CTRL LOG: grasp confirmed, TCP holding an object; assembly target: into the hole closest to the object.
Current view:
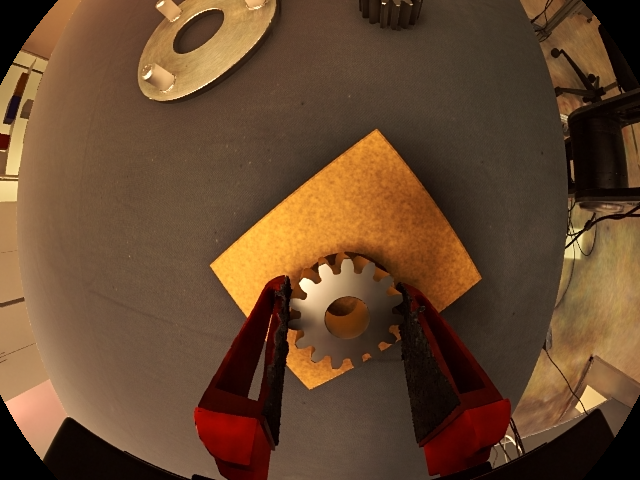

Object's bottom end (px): (340, 299)
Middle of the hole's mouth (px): (347, 300)
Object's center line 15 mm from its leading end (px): (344, 309)
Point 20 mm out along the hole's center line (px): (344, 317)
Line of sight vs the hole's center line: 19°
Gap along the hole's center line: 4.3 mm
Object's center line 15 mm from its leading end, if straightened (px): (337, 312)
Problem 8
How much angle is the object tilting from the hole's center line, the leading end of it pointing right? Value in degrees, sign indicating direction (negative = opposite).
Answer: -9
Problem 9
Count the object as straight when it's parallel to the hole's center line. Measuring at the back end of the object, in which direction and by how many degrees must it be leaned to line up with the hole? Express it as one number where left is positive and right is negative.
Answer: +9°
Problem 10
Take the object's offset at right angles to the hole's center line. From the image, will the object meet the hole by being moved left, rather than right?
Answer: No
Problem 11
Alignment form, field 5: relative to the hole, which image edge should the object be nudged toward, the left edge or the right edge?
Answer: Right edge
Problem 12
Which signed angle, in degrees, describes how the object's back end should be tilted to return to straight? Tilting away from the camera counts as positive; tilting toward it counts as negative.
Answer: +5°
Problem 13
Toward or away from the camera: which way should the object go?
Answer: Away from the camera
